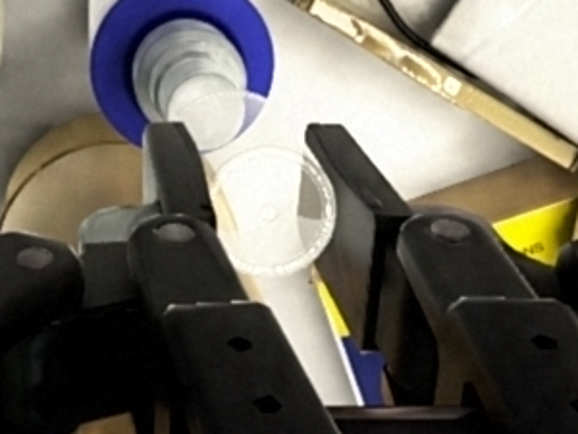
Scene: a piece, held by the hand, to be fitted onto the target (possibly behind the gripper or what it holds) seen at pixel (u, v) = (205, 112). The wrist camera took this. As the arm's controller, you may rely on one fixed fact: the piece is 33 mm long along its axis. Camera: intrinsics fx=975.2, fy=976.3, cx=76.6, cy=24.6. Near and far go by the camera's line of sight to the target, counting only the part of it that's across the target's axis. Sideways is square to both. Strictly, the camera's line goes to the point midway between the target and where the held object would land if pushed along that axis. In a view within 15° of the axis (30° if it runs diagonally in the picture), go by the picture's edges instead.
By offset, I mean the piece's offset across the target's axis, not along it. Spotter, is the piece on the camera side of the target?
No

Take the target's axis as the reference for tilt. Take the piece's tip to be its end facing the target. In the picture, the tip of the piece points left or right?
left

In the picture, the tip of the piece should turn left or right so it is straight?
right

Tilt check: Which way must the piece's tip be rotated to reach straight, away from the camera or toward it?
The tip must be rotated 2° toward the camera.

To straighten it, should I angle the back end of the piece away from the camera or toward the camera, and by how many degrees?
Away from the camera, 2 degrees
